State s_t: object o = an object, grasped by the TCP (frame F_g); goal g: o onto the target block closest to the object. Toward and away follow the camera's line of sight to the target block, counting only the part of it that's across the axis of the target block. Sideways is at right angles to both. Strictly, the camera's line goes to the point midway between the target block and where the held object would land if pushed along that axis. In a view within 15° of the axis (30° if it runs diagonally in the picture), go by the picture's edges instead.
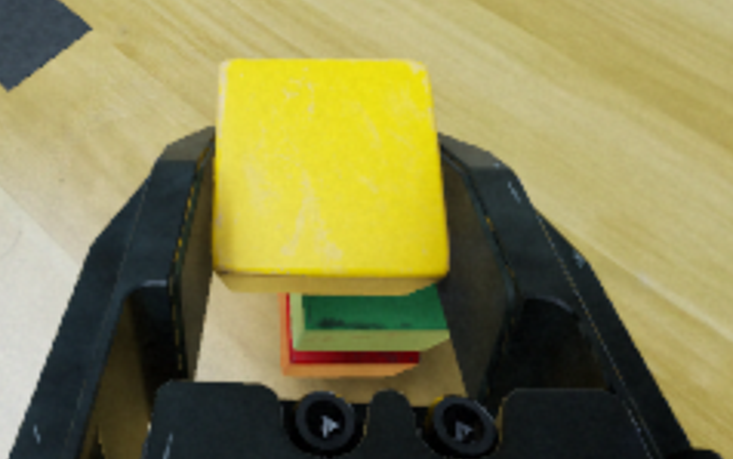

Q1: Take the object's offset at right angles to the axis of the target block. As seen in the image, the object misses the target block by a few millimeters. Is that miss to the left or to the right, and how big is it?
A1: To the left, 18 mm

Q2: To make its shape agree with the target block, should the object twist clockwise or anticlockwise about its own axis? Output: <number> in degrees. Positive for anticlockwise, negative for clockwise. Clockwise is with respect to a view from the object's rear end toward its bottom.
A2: 1

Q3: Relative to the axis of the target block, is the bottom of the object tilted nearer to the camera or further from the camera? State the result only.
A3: further

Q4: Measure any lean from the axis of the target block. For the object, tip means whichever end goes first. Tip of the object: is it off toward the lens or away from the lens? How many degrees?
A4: Away from the lens, 8°
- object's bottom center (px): (313, 206)
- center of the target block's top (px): (377, 247)
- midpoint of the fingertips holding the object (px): (319, 136)
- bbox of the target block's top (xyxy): [296, 175, 470, 330]
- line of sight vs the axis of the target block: 20°
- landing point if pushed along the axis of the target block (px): (306, 228)
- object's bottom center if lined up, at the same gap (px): (391, 227)
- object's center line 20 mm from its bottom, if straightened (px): (323, 173)
